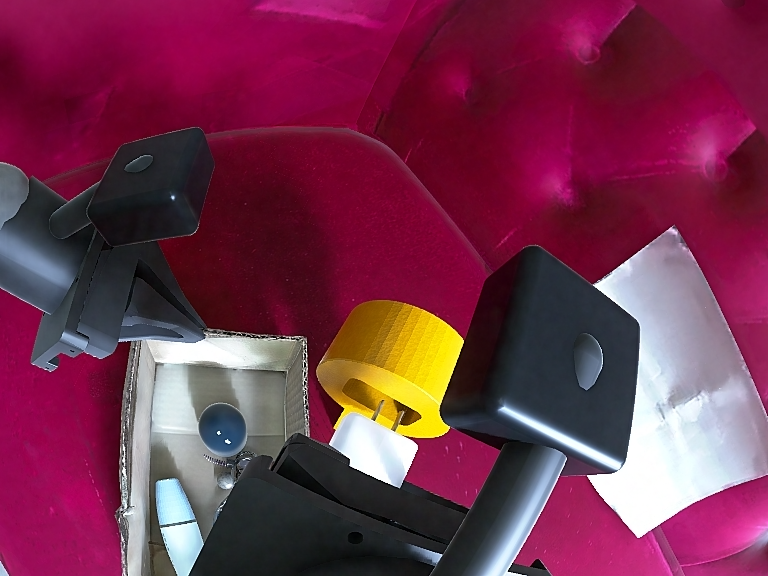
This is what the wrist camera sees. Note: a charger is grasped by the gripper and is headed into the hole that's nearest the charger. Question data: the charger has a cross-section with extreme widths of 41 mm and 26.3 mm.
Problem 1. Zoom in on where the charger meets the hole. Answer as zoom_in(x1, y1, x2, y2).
zoom_in(300, 330, 480, 510)
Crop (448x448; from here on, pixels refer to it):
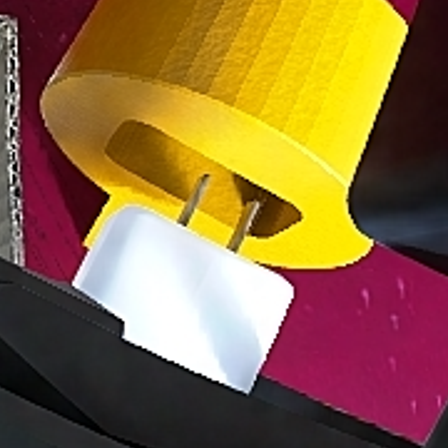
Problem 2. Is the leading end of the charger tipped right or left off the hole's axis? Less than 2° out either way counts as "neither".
neither
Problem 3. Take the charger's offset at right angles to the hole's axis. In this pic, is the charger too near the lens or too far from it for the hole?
Too near
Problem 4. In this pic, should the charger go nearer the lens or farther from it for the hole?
Farther
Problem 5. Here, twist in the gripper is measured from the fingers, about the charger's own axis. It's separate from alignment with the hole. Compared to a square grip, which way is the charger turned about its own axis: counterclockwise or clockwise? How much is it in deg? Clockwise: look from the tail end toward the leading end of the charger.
counterclockwise, 2°
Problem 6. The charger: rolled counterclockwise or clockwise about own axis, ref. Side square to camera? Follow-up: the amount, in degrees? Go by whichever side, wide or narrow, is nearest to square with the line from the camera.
clockwise, 13°
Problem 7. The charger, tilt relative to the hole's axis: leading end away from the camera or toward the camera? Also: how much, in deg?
toward, 5°
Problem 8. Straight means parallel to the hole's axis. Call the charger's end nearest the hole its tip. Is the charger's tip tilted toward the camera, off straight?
Yes.
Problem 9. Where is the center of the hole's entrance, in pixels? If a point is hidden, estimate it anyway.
(200, 183)
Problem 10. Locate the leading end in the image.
(229, 189)
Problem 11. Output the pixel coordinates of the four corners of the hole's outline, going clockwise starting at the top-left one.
(130, 112), (313, 214), (260, 243), (97, 153)
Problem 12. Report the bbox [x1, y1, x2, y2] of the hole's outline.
[97, 112, 313, 243]
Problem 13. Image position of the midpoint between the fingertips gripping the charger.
(146, 354)
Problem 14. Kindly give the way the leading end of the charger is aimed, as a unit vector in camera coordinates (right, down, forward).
[0.41, -0.74, 0.54]
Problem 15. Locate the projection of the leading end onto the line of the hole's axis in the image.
(197, 189)
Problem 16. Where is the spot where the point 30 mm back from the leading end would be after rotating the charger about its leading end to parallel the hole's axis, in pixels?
(173, 307)
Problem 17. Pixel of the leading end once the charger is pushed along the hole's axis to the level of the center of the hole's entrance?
(231, 183)
